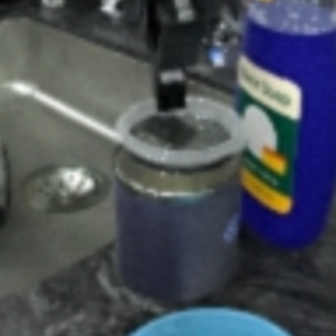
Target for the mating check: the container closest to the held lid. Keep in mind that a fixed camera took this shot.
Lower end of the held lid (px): (180, 146)
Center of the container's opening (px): (178, 156)
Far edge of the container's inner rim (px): (178, 125)
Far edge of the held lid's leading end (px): (180, 120)
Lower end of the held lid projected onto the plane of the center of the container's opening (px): (180, 150)
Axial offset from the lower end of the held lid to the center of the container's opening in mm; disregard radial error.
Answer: Unclear from this far: about 0 to 41 mm. A closer look would help.
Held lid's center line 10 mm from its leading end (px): (181, 134)
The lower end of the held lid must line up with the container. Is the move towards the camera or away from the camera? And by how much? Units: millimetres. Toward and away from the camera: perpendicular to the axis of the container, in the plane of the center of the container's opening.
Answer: Unclear from this view: probably between 16.0 mm towards and 3.0 mm away. A closer look or another angle would help.
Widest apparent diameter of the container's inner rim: 121 px
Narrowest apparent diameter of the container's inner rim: 65 px
